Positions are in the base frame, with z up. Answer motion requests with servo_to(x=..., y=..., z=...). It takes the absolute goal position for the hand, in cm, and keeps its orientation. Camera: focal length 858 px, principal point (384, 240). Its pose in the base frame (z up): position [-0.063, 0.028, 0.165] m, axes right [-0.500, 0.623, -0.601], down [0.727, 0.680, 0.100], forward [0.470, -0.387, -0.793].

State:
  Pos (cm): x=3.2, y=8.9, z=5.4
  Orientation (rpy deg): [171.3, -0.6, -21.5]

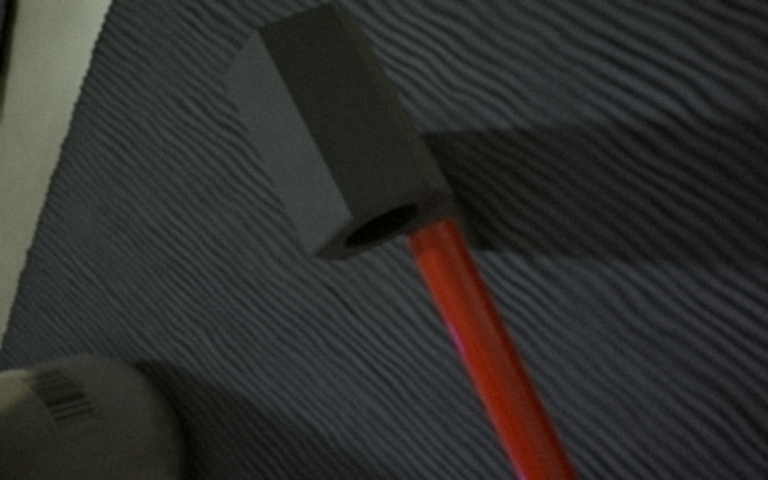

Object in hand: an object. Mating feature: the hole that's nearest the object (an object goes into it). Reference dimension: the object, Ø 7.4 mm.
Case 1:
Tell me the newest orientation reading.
[171.3, -0.6, -21.5]
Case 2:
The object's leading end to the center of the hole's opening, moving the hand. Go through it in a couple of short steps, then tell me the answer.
Now at x=3.2, y=8.9, z=5.4
Move by x=0.4, y=-0.5, z=0.3
x: 3.2 + 0.4 = 3.6
y: 8.9 - 0.5 = 8.4
z: 5.4 + 0.3 = 5.7
Final answer: servo_to(x=3.6, y=8.4, z=5.7)
